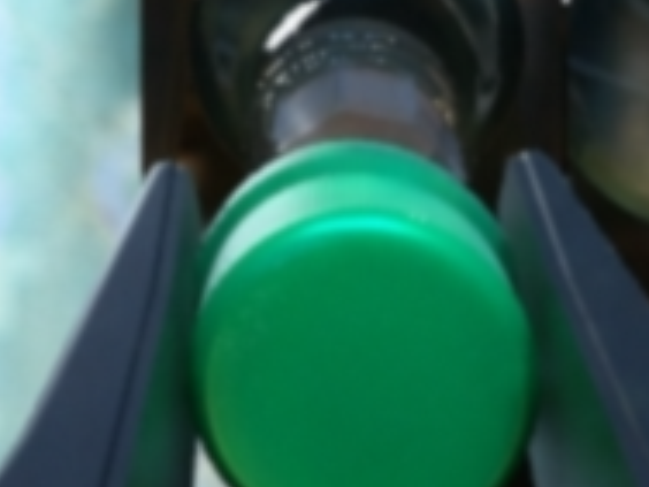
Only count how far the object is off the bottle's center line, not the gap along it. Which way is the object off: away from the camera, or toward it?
toward

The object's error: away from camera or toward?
Toward the camera.

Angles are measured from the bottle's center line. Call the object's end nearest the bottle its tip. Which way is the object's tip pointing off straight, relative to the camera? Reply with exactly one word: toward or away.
away

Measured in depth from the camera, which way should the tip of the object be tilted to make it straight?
Toward the camera

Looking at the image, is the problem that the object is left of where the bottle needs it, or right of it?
It's left of it.

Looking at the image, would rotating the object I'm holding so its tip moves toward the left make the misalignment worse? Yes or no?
Yes

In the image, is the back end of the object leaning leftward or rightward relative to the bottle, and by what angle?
Rightward, 1.5°
